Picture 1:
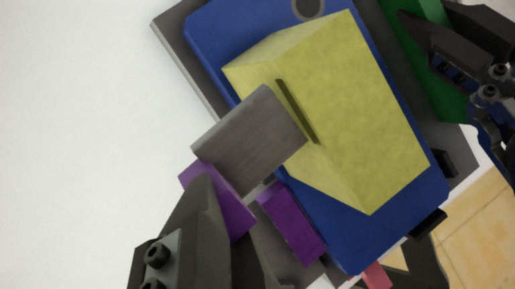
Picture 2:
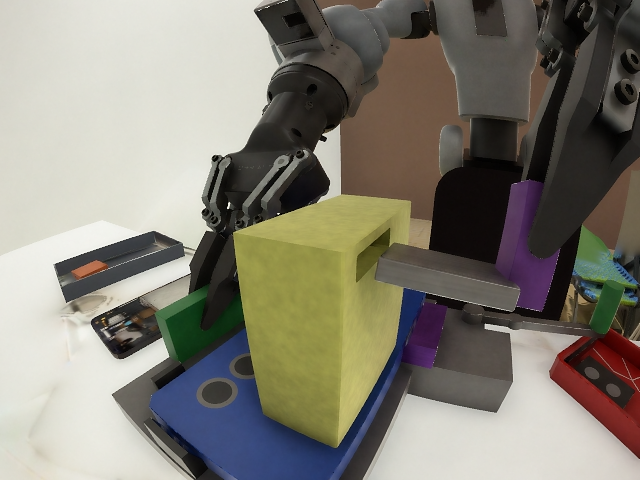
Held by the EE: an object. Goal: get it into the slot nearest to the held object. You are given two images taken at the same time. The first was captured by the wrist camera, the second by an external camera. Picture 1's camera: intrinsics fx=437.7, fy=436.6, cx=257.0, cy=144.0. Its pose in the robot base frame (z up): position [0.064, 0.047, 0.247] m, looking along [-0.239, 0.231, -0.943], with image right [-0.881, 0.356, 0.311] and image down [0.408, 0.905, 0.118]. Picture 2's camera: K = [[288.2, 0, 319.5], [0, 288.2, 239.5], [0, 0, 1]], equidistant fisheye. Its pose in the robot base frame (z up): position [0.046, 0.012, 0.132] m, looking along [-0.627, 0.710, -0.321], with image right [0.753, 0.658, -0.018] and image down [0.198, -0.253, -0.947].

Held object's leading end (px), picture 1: [287, 112]
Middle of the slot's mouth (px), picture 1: [298, 112]
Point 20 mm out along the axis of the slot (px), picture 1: [254, 145]
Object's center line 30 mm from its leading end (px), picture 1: [223, 167]
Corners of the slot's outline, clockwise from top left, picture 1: [274, 79], [281, 78], [322, 145], [313, 143]
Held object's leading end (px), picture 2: [384, 258]
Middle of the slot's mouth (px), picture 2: [375, 251]
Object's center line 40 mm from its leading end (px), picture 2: [523, 289]
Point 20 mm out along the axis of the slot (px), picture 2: [446, 263]
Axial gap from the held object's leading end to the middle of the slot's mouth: 3 mm
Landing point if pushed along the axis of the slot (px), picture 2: [372, 256]
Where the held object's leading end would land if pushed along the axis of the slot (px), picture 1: [294, 106]
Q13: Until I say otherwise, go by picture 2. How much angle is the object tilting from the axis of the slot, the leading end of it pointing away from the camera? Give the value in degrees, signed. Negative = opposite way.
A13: -8
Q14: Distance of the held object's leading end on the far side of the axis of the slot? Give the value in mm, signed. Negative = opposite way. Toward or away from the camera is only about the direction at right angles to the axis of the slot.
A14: -2
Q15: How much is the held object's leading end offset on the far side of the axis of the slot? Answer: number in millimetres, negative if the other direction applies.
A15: -2
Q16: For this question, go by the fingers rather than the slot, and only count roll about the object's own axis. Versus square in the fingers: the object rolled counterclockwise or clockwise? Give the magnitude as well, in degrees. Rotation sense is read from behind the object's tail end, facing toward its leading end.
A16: Counterclockwise, 1°
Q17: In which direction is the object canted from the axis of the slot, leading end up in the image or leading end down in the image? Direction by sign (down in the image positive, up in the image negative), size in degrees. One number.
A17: -3
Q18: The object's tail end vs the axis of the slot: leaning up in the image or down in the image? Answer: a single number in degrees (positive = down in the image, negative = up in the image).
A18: 3
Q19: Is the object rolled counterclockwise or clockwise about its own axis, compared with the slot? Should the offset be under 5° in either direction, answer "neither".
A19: Clockwise
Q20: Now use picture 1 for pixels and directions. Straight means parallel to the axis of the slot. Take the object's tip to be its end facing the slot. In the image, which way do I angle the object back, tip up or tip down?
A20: Tip down
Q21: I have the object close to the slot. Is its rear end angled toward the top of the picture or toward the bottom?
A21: Bottom
